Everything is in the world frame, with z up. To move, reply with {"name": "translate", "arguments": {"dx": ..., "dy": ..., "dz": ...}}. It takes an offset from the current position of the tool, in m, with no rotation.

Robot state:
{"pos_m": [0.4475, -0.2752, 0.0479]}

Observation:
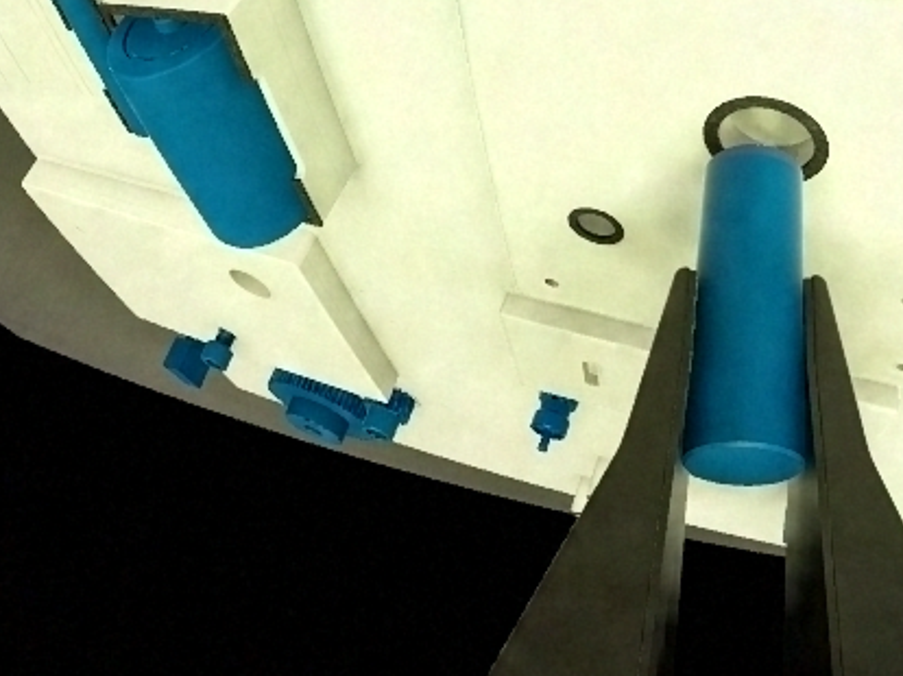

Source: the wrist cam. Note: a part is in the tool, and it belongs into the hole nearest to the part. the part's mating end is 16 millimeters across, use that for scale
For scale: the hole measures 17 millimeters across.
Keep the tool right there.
{"name": "translate", "arguments": {"dx": 0.0000, "dy": 0.0000, "dz": 0.0000}}

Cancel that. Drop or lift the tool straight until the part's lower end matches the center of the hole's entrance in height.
{"name": "translate", "arguments": {"dx": 0.0000, "dy": 0.0000, "dz": -0.0107}}
